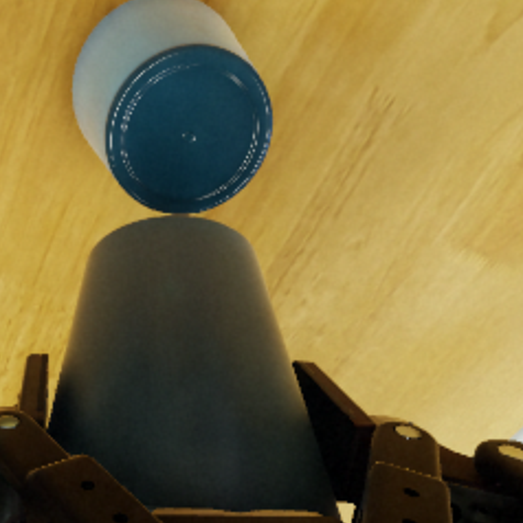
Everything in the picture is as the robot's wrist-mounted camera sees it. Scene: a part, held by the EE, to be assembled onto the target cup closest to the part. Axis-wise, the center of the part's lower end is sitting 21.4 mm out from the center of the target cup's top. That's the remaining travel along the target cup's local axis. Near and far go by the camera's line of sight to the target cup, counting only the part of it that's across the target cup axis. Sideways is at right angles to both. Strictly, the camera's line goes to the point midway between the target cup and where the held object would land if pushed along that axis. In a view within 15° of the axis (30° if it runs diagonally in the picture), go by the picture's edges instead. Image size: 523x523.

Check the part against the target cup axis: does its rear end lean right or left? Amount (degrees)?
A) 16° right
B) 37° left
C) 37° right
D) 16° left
D
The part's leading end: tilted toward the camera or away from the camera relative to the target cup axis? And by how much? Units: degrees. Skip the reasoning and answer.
24° toward
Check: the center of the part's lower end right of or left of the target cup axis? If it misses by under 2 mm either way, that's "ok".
Left
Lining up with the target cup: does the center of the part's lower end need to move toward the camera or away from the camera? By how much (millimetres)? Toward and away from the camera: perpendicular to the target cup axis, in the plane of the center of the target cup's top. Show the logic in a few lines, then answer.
Leading end at (169, 266), target cup at (189, 137)
Gap along the axis ≈ 21.4 mm
Pushed straight on, it lands at (160, 239)
Its miss has a component of 78.5 px away from the camera
Scale that way ≈ 2.71 px/mm
Offset = 78.5 / 2.71 = 29.0 mm
So: 29.0 mm toward
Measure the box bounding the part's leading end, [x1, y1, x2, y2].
[86, 211, 256, 308]
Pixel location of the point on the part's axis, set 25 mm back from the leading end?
(171, 333)
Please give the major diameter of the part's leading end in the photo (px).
170
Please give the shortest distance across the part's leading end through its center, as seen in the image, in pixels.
96
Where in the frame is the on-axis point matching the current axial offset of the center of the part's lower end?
(202, 156)
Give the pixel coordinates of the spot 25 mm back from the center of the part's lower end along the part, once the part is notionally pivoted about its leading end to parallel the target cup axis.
(181, 305)
